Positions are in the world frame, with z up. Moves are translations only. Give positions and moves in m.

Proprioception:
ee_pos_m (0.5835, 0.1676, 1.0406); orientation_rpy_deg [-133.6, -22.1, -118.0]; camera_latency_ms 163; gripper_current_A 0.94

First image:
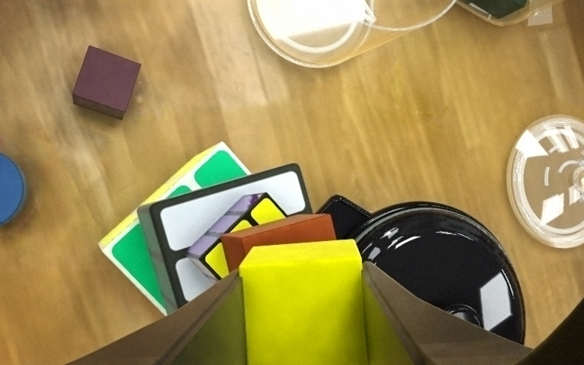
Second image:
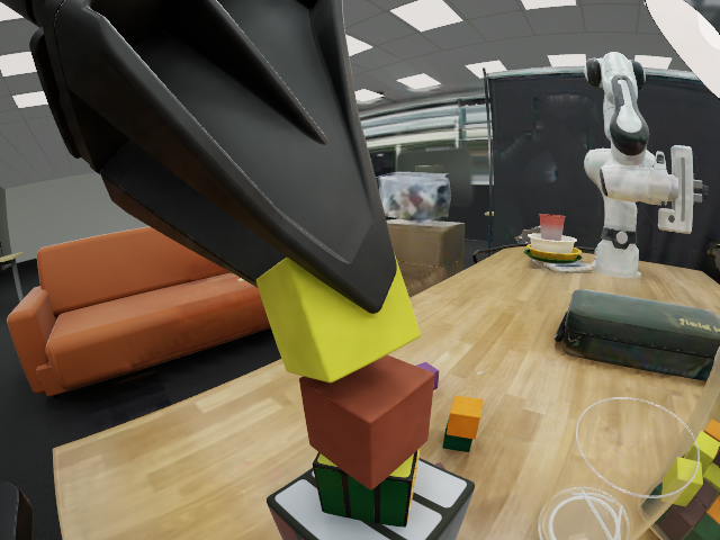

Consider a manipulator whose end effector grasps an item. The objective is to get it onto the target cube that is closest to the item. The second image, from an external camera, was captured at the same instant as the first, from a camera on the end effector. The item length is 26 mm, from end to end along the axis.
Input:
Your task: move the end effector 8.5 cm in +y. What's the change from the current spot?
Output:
(0.0000, 0.0850, 0.0000)
